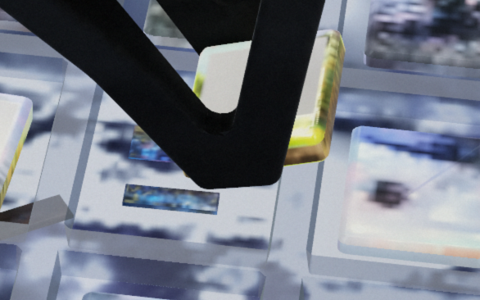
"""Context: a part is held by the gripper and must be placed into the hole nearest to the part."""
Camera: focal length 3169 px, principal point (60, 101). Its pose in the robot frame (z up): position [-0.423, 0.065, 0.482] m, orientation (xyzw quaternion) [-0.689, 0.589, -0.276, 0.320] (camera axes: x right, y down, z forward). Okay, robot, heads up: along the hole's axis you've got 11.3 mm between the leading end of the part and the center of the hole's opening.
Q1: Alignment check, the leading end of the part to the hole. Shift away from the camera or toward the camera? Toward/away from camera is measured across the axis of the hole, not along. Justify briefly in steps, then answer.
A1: Leading end at (266, 114), hole at (182, 153)
Gap along the axis ≈ 11.3 mm
Pushed straight in, it lands at (263, 162)
Its miss has a component of 5.4 px toward the camera
Scale that way ≈ 3.65 px/mm
Offset = 5.4 / 3.65 = 1.5 mm
Answer: Away
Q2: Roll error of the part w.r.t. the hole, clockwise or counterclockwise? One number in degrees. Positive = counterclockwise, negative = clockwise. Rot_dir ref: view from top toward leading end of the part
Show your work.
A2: Across its leading end, its midline runs from (195, 124) to (338, 104)
Matched to the hole, that would run from (195, 124) to (338, 104)
So it's rolled about 0°
Answer: 0
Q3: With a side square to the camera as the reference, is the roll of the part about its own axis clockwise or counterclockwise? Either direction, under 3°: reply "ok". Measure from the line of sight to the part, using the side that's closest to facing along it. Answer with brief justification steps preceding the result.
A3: Across its leading end, its midline runs from (195, 124) to (338, 104)
Square to the camera, that would run from (196, 138) to (337, 90)
So it's rolled about 18° clockwise
Answer: Clockwise
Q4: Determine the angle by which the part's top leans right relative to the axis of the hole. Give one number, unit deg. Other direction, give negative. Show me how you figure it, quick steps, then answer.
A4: Leading end at (266, 114)
10 mm back along its center line: (251, 70)
If it were straight, that would be at (269, 70)
The difference has a component of 17.4 px left
At about 5.73 px/mm, that's 17.4 / 5.73 = 3.0 mm
Its top leans asin(3.0 / 10) = 17° that way, so its leading end points right
Answer: -17
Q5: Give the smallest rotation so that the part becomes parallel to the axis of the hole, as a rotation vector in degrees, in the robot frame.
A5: [18, -1, 0]
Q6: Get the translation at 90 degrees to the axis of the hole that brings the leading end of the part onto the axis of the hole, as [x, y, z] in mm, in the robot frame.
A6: [0.3, 14.7, 0.0]
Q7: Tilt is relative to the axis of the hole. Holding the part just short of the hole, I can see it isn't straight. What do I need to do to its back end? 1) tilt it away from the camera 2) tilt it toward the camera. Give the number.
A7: 2
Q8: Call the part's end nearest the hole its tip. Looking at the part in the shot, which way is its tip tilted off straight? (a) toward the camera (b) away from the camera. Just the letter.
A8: a
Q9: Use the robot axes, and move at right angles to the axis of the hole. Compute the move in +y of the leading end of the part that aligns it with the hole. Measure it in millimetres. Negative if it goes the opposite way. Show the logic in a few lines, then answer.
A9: Move right ≈ -14.6 mm, along [0.08, -1.00, 0.00]
Move away from the camera ≈ 1.5 mm, along [1.00, 0.08, 0.00]
y: -14.6 × -1.0 + 1.5 × 0.08 = 14.7 mm
Answer: 14.7
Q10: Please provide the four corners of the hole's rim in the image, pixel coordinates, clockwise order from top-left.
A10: (101, 61), (296, 81), (270, 250), (62, 228)
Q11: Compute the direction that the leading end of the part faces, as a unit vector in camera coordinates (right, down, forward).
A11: [0.30, 0.77, 0.57]
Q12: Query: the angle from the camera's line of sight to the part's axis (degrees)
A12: 54
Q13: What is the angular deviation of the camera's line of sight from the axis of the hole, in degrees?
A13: 49
